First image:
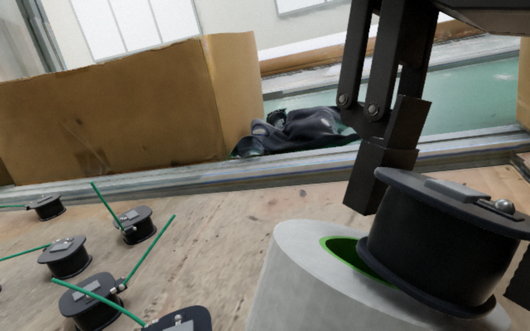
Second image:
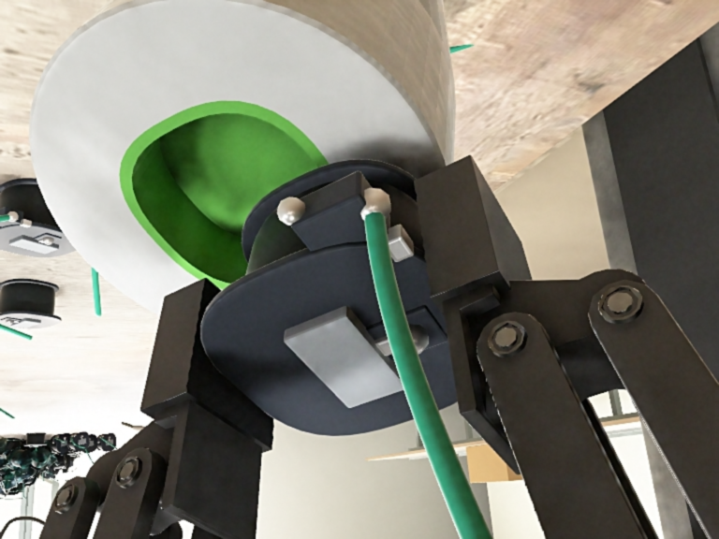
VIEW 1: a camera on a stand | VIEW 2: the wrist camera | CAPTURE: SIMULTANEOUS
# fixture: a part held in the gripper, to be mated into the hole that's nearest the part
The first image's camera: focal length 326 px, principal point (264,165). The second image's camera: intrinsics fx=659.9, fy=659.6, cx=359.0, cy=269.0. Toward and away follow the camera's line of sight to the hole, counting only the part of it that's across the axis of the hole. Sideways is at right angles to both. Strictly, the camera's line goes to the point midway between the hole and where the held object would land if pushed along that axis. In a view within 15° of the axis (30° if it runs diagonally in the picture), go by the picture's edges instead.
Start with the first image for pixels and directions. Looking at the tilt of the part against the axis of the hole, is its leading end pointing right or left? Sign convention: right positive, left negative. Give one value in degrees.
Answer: -4

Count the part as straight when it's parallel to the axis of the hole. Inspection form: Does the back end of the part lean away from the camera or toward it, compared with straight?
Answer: The back end leans 6° toward the camera.

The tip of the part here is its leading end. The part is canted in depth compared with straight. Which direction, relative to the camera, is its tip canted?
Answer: Away from the camera

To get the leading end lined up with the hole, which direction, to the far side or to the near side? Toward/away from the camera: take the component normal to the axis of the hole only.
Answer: Far side

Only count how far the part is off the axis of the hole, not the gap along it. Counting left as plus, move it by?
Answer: 11 mm

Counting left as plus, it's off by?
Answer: -11 mm
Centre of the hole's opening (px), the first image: (380,260)
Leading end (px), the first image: (420,272)
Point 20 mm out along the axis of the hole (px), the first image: (400,200)
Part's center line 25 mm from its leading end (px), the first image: (463,181)
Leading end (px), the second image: (351,248)
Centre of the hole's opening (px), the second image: (238,208)
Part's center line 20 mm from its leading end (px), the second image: (348,346)
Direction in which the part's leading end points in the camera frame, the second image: [0.01, -0.67, 0.74]
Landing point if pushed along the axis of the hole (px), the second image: (355,225)
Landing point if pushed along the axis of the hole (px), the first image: (413,293)
